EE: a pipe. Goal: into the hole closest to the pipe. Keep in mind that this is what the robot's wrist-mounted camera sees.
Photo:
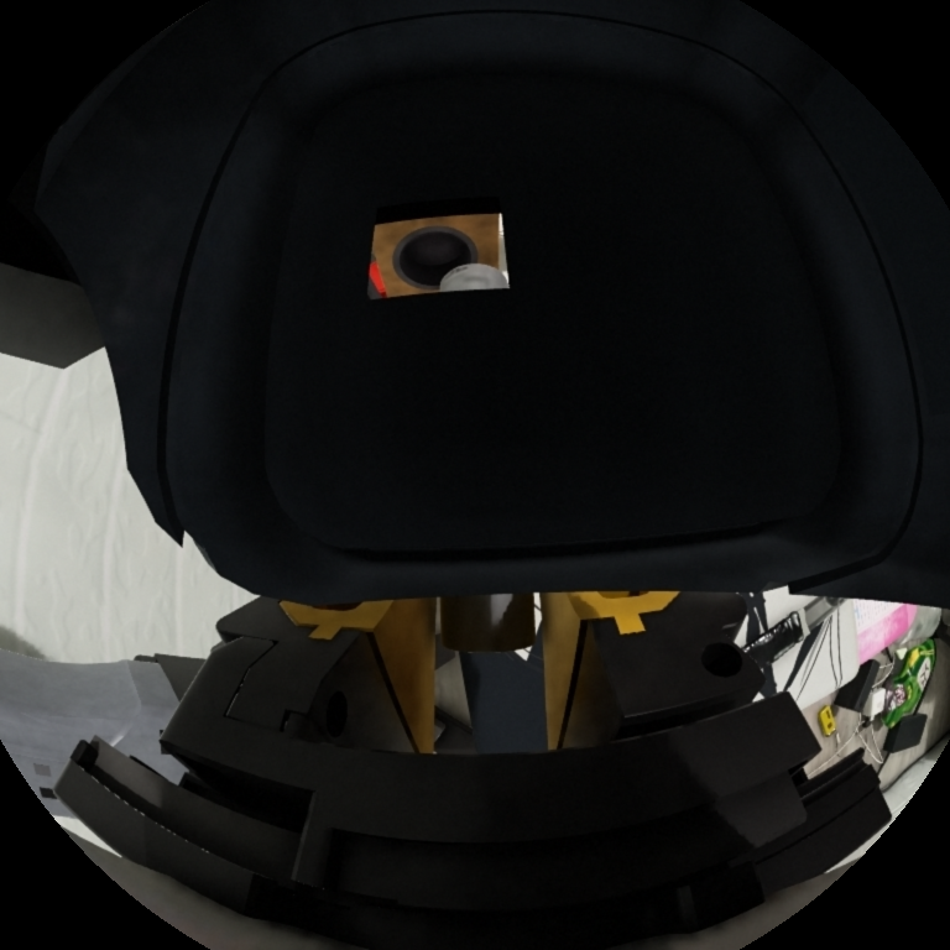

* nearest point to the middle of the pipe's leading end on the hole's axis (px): (437, 293)
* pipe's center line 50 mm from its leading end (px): (479, 398)
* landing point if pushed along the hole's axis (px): (469, 255)
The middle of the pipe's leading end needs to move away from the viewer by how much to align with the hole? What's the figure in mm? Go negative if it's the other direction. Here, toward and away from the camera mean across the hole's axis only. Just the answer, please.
1
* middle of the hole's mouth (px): (435, 260)
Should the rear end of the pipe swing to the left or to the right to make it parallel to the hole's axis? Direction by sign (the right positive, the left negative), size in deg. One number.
4
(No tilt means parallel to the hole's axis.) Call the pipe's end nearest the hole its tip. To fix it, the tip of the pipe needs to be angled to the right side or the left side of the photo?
It needs to be angled to the left side.
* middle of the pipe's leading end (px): (474, 287)
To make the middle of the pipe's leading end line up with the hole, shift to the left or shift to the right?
left
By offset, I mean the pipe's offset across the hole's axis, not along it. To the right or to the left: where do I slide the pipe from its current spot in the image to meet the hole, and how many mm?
To the left, 14 mm
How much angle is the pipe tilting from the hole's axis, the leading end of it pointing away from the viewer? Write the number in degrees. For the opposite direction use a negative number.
-2
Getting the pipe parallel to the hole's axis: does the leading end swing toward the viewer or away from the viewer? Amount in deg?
away, 2 degrees
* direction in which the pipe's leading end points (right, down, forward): [-0.03, -0.96, 0.28]
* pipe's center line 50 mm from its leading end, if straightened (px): (490, 394)
